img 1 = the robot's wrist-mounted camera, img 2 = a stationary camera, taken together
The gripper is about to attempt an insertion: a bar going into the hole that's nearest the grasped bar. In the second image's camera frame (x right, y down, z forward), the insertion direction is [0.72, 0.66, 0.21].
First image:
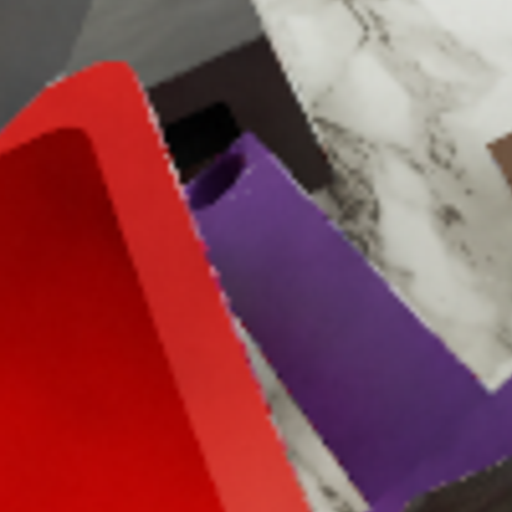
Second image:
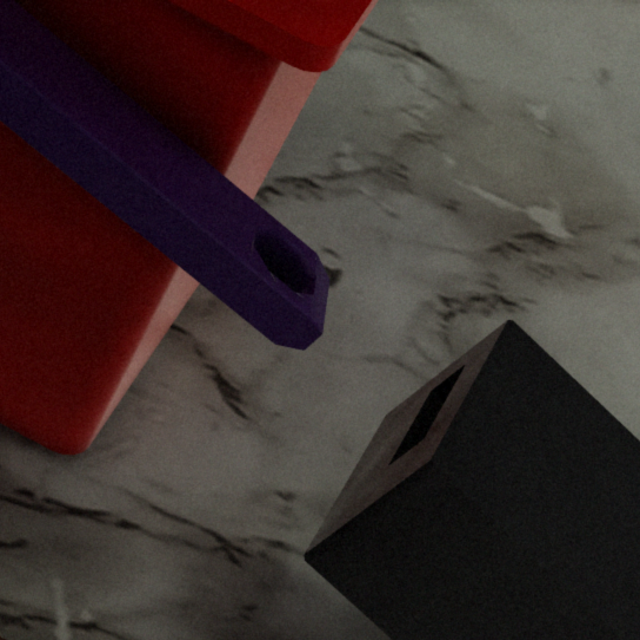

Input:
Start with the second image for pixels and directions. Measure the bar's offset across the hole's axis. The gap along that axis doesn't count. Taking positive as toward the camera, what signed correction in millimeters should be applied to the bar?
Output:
-4.4 mm
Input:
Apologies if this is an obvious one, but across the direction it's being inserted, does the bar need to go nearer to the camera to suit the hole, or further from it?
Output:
further
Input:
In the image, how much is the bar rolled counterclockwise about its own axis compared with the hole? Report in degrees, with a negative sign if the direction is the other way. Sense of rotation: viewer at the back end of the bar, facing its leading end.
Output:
15.3
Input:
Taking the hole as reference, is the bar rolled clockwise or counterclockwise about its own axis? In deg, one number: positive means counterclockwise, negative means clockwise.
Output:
15.3
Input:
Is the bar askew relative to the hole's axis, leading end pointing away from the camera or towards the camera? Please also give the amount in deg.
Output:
Away, 9.0 deg
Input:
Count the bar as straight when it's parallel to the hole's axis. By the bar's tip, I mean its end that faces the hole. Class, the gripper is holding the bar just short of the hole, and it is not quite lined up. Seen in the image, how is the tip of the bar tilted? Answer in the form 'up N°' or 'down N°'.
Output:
up 3.3°
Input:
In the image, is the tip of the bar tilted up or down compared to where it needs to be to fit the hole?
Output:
up
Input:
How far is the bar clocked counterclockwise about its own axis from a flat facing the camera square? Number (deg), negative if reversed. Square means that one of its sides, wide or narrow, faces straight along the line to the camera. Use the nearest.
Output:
-26.1
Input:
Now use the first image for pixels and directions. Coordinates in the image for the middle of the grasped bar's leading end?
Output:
(214, 177)
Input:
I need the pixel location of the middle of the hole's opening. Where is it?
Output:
(182, 144)
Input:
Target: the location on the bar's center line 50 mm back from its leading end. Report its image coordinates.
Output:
(329, 322)
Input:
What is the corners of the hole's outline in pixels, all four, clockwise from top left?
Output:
(119, 146), (224, 98), (245, 141), (141, 188)
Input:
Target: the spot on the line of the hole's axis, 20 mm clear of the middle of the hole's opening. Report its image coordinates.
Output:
(199, 207)
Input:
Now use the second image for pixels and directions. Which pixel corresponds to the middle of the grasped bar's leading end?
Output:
(317, 316)
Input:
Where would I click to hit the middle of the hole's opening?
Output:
(427, 414)
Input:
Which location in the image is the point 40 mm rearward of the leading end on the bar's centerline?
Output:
(64, 106)
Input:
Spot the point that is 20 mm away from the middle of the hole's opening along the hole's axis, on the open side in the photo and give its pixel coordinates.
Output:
(311, 305)
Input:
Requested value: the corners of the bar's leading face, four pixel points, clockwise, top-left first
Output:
(309, 299), (334, 276), (326, 333), (300, 357)
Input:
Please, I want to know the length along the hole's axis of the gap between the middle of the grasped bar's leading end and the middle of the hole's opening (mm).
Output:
19.2 mm
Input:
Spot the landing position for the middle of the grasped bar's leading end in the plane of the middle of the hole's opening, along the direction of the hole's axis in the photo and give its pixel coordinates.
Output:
(430, 421)
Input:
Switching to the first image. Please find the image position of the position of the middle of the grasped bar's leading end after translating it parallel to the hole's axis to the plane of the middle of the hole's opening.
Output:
(197, 118)
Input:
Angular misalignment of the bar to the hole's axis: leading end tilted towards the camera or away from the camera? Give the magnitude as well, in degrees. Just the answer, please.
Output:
Away, 5.0 deg
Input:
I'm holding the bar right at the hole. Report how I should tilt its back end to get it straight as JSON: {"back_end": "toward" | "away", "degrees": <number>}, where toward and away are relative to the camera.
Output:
{"back_end": "away", "degrees": 5.0}
